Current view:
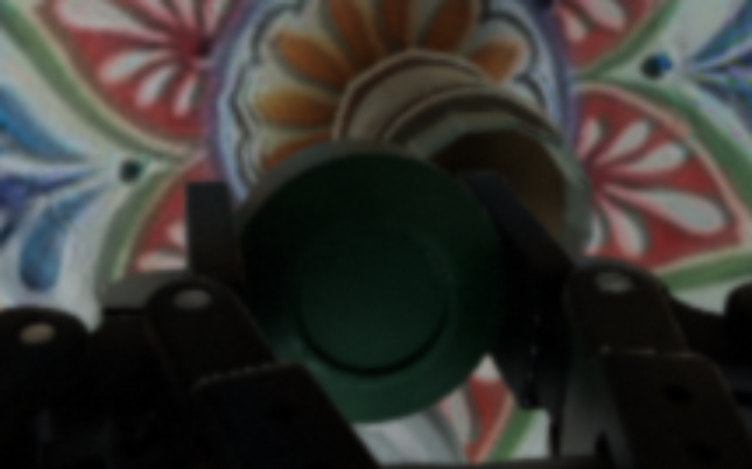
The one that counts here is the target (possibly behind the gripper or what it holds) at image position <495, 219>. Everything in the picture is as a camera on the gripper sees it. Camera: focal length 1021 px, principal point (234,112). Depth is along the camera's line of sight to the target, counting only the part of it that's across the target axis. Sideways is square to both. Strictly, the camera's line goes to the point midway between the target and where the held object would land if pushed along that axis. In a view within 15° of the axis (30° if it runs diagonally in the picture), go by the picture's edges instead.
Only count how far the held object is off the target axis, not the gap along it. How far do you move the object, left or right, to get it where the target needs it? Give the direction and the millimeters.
23.9 mm right

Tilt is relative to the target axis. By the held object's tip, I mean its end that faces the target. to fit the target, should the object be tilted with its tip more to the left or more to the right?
right

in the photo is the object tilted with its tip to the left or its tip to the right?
left

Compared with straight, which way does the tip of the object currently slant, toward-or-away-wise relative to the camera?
Toward the camera

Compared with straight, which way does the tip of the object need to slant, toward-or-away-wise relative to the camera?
Away from the camera

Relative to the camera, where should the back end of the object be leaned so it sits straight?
Toward the camera
